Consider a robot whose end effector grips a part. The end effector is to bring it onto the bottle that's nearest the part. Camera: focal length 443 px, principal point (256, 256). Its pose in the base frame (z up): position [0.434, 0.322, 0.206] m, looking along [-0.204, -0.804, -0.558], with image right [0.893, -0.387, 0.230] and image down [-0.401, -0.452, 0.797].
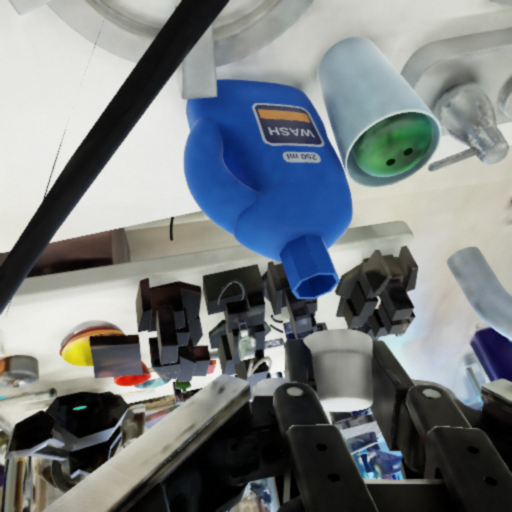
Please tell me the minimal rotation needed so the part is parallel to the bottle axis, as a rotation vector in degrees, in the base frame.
[3, 15, 0]
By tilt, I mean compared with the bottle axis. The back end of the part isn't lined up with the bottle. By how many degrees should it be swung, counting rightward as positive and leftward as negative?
+15°
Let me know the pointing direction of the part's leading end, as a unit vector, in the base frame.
[0.26, -0.04, -0.97]
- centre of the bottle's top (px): (316, 286)
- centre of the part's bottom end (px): (336, 341)
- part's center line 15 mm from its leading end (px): (339, 382)
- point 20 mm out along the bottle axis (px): (332, 330)
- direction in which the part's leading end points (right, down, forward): [0.03, -0.85, 0.52]
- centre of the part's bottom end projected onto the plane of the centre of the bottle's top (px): (316, 286)
